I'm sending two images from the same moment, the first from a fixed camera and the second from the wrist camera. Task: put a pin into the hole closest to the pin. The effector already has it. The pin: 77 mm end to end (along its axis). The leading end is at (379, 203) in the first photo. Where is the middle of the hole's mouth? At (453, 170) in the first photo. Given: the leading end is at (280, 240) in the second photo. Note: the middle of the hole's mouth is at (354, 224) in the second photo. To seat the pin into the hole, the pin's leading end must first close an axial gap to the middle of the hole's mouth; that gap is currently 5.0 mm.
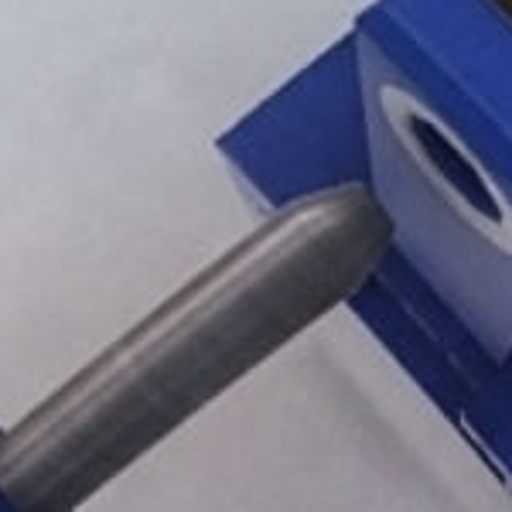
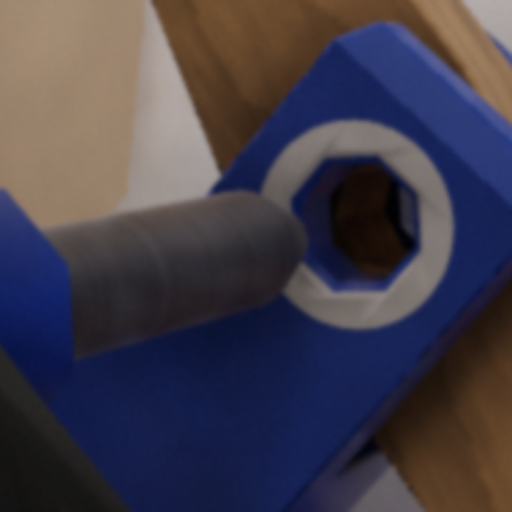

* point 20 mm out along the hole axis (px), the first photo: (232, 354)
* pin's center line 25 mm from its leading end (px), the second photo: (71, 290)
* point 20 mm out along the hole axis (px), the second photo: (242, 250)
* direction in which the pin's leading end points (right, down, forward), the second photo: [0.54, -0.03, 0.84]
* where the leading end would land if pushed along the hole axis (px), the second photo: (306, 234)
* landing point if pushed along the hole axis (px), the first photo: (432, 161)
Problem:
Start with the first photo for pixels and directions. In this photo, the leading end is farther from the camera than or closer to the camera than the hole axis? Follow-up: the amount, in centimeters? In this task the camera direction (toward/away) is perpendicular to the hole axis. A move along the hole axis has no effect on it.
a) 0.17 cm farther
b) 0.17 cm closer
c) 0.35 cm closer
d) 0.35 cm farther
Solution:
d
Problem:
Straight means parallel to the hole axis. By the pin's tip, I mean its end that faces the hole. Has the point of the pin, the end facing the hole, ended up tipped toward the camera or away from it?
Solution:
Toward the camera
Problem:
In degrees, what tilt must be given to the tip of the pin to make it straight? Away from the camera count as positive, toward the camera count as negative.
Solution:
+7.2°
